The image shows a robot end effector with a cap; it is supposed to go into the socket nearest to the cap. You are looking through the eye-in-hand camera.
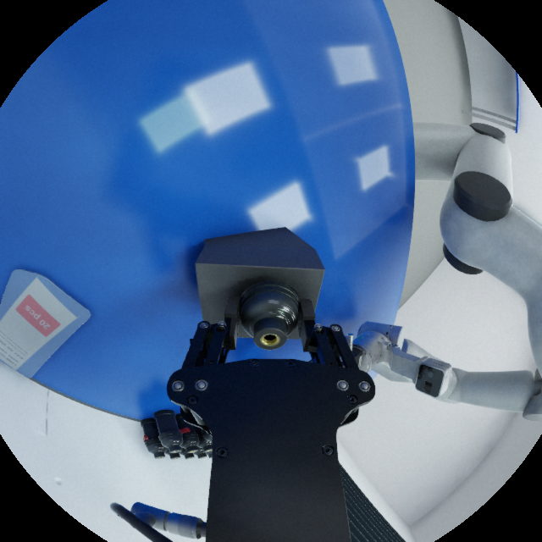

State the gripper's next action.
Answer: Move the cap 7 mm away from the viewer. Then guide it straight in.
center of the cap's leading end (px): (269, 305)
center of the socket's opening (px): (270, 306)
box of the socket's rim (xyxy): [240, 281, 300, 327]
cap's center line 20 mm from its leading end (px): (269, 326)
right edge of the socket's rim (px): (300, 305)
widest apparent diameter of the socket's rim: 61 px
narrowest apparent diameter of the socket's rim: 46 px
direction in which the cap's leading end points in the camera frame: [-0.02, -0.51, 0.86]
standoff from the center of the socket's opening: 7 mm
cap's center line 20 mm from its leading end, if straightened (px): (270, 326)
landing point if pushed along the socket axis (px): (269, 299)
